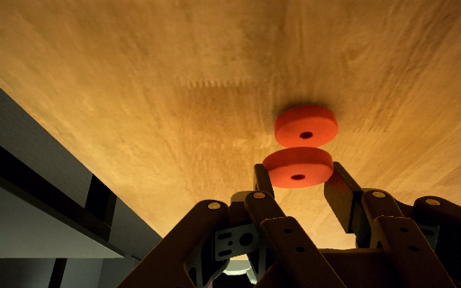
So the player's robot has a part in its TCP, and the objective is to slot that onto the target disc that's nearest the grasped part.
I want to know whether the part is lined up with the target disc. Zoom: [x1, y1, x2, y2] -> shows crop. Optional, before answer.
[210, 50, 390, 230]
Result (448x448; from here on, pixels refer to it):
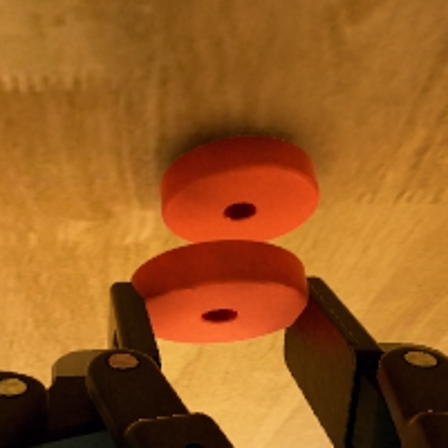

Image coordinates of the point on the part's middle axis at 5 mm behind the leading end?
(217, 296)

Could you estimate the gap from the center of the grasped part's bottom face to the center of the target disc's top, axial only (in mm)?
20.9 mm

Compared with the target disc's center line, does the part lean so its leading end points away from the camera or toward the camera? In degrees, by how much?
Toward, 2°

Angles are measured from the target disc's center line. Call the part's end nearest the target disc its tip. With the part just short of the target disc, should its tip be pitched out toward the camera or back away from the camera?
Back away from the camera

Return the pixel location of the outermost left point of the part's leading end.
(130, 285)

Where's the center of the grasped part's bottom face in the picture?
(214, 275)

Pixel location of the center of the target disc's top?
(240, 212)

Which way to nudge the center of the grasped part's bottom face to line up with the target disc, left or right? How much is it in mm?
Right, 7.5 mm

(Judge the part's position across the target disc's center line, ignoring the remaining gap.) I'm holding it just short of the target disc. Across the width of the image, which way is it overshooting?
To the left.

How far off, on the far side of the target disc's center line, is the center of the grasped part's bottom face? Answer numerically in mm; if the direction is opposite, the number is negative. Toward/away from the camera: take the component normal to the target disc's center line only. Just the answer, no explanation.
-9.5

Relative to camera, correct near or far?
Far
